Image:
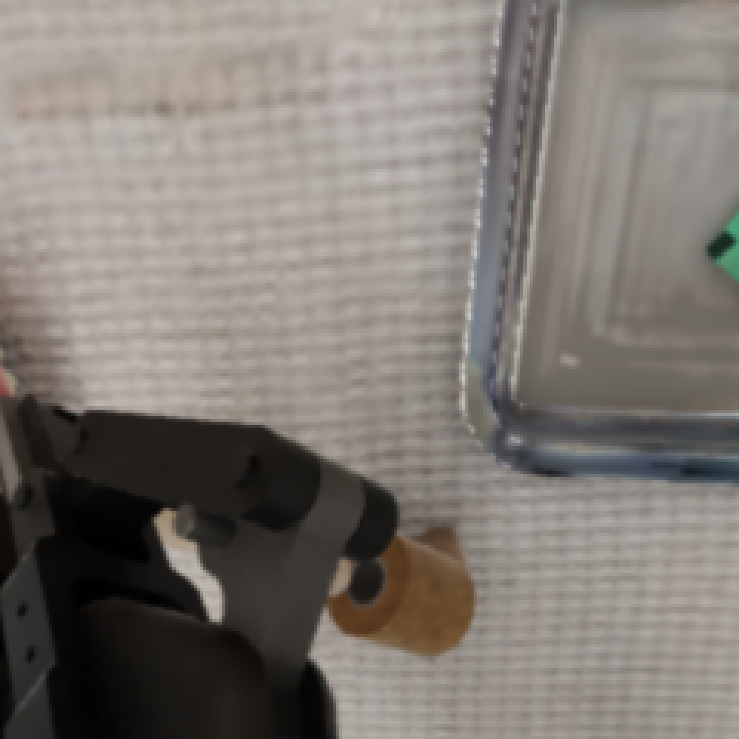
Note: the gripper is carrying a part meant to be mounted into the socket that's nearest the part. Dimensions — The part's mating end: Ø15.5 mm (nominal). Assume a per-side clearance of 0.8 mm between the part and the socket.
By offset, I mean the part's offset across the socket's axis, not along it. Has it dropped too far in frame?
Yes
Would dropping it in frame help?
No
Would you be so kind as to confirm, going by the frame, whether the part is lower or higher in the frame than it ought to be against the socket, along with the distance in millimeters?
Lower, 2 mm
